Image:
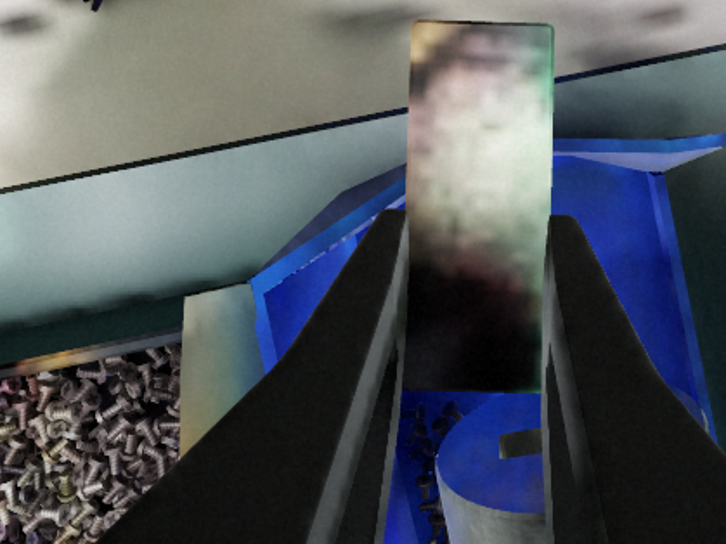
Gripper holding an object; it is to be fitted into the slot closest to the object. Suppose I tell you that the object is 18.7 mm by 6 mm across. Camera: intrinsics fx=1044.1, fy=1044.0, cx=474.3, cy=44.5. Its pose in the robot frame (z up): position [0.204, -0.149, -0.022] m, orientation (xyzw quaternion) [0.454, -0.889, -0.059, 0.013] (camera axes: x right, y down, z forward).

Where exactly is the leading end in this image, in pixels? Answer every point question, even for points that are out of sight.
(472, 387)
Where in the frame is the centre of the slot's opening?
(568, 435)
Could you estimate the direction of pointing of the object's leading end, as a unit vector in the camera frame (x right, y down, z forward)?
[-0.03, 1.00, -0.08]
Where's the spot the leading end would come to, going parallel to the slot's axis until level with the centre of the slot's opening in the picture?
(491, 482)
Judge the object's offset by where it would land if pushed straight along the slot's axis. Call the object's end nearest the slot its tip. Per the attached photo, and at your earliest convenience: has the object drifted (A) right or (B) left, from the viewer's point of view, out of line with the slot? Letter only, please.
B
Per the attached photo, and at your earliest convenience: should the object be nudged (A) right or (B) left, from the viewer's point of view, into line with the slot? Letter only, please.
A
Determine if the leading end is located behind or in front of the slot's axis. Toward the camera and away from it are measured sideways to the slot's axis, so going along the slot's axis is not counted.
in front
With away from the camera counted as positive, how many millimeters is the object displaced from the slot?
-8.2 mm
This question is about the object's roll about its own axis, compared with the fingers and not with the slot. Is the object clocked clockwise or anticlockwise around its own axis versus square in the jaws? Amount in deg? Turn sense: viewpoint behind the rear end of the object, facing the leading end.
anticlockwise, 2.1°
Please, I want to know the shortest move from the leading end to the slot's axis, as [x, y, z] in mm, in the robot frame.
[-4.6, -9.8, -9.0]
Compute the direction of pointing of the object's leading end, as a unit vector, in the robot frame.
[-0.78, 0.59, 0.20]
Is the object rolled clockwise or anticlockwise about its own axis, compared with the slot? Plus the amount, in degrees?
anticlockwise, 3.2°
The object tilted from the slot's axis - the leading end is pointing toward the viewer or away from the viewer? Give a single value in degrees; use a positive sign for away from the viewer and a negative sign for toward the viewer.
-10.8
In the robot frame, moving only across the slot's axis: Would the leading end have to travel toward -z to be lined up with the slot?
yes
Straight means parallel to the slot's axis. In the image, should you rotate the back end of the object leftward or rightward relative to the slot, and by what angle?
Leftward, 12.7°
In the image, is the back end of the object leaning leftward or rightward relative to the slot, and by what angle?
Rightward, 12.7°
